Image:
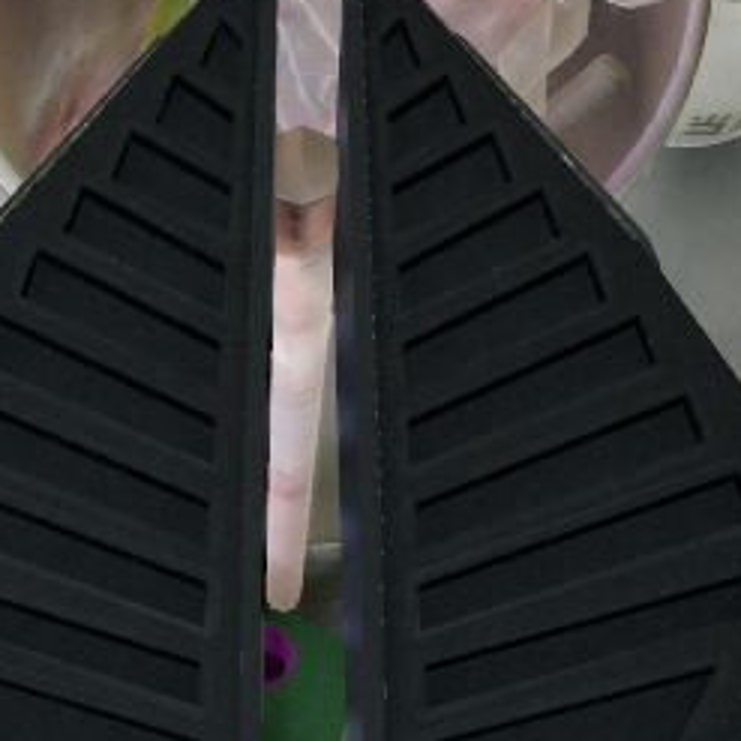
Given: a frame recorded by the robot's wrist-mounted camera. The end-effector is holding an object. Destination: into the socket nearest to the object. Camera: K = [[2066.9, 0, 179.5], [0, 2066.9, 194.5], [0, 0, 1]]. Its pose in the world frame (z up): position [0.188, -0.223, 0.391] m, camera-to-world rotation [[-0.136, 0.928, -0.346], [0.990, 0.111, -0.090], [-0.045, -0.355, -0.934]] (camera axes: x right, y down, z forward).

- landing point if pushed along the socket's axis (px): (283, 601)
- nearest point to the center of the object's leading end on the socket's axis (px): (262, 649)
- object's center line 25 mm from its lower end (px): (284, 573)
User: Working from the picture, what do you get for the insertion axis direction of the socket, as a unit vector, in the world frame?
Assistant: [0.00, 0.00, -1.00]
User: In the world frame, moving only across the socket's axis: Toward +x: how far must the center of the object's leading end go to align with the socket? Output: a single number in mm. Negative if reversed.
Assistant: +9.2
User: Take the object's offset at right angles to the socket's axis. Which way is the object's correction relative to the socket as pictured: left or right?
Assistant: Left
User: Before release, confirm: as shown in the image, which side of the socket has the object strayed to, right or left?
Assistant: Right
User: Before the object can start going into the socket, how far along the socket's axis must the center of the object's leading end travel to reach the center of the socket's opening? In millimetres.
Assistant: Can't tell exactly from nearly end-on: about 0 to 23 mm. A look from the side would help.
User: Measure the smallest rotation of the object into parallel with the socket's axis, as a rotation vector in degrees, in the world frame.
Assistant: [1, -2, 0]
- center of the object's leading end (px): (283, 595)
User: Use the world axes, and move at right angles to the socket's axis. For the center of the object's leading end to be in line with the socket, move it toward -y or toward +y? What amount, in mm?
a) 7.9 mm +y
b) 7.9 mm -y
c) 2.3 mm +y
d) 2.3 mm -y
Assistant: d
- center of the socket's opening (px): (262, 655)
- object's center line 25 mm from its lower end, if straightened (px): (283, 566)
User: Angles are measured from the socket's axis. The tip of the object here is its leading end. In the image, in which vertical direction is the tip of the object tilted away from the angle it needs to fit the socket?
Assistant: Up
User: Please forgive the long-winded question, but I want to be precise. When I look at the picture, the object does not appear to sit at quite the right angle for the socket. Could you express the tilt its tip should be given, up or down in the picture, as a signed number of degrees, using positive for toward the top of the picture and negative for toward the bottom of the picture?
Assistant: -2°
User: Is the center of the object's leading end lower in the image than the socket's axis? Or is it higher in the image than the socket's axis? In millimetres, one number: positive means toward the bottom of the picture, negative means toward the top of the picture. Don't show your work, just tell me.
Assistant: -8.8
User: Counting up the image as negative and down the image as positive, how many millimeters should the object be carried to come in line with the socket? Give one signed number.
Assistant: +8.8 mm
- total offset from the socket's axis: 9.5 mm
